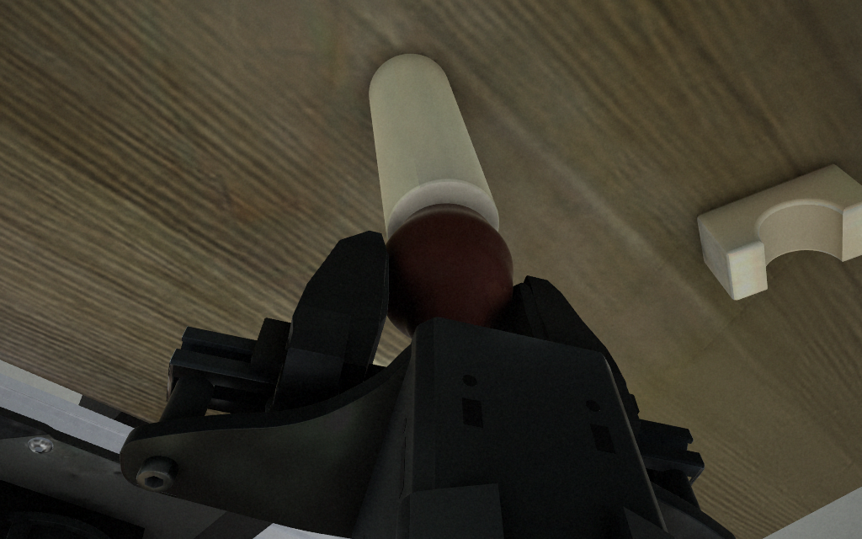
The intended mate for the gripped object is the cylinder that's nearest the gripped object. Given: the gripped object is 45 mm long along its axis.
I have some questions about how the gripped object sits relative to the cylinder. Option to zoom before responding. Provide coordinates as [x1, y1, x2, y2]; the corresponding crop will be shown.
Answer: [320, 170, 530, 380]
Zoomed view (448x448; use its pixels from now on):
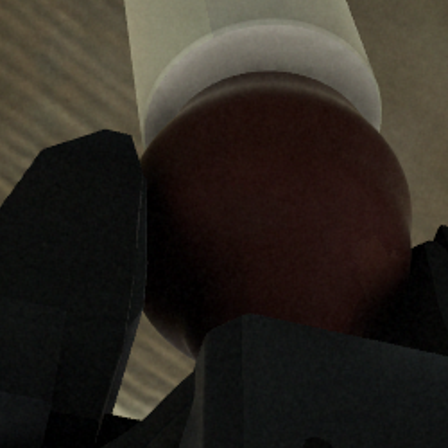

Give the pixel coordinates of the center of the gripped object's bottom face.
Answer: (268, 159)

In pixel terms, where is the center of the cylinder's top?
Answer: (263, 130)

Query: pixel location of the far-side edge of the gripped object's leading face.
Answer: (288, 241)

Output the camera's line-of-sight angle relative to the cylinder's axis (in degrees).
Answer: 35°

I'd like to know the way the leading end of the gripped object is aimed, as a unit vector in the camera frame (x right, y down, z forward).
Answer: [0.01, -0.63, 0.78]

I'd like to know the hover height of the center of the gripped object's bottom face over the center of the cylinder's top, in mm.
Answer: 4 mm

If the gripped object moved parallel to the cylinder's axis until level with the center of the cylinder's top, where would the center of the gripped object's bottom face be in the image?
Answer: (264, 142)

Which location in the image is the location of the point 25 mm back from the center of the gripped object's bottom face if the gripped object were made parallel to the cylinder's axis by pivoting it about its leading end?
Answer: (302, 297)

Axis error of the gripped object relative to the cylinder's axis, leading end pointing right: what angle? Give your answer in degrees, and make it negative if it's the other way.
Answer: 8

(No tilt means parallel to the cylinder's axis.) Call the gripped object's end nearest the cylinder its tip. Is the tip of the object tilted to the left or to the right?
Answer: The tip is tilted to the right.

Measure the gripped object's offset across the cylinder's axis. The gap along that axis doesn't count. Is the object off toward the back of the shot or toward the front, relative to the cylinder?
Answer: Toward the back

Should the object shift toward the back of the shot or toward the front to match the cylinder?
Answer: Toward the front
